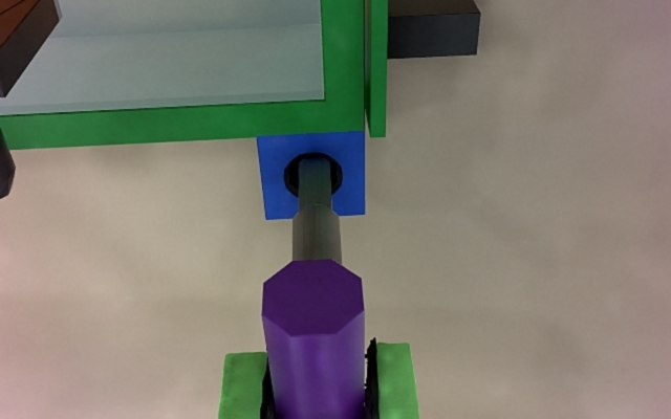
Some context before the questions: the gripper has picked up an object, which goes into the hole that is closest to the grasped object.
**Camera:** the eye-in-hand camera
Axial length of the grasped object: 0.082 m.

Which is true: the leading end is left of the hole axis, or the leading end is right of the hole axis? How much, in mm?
right, 0.5 mm

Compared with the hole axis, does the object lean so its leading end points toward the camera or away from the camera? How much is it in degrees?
toward, 4°

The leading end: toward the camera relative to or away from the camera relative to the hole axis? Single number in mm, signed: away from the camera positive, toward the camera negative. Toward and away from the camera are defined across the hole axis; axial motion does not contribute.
-4.4

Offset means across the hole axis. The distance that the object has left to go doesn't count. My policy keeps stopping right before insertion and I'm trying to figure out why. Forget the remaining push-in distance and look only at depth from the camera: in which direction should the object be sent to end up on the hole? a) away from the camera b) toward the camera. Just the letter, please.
a
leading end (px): [314, 167]
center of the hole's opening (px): [313, 177]
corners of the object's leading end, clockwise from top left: [300, 157], [327, 155], [328, 176], [302, 178]
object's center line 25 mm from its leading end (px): [316, 232]
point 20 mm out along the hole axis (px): [315, 223]
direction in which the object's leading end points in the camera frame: [-0.04, -0.66, 0.75]
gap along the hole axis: 1.8 mm
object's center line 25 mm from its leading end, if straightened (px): [317, 226]
